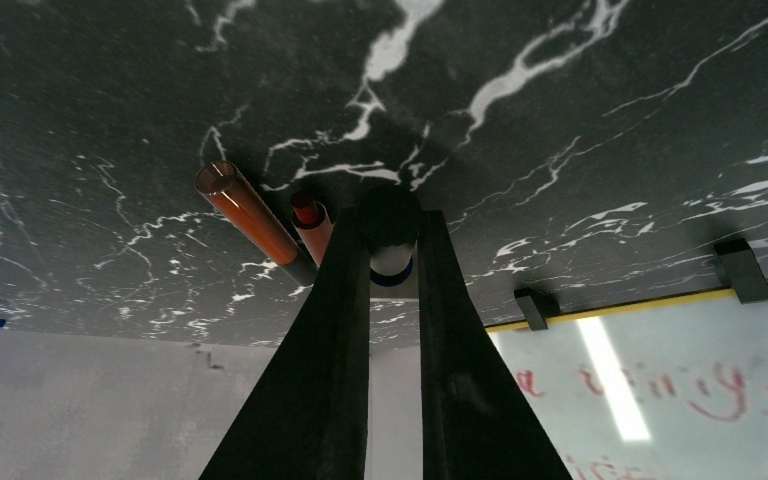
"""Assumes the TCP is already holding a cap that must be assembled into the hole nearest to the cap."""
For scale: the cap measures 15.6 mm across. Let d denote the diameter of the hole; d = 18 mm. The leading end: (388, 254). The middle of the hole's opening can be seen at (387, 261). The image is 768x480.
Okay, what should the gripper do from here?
Tilt the cap's tail end 3° toward the bottom of the picture, pivoting on its leading end. Then guide it straight in.
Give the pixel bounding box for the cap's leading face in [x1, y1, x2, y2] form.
[366, 234, 410, 276]
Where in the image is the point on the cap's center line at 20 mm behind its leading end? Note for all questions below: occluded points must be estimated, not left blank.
(388, 238)
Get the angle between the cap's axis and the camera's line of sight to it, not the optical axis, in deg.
14
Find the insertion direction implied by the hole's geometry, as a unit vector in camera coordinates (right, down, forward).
[0.00, 0.24, 0.97]
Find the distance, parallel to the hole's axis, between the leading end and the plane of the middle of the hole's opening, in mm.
Unclear when looking along the axis: probably 7 to 21 mm. A side view would help.
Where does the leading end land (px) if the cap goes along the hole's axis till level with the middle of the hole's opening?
(387, 261)
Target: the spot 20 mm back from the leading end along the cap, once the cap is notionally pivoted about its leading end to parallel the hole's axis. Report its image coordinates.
(389, 241)
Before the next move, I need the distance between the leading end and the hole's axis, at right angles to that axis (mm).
0.1
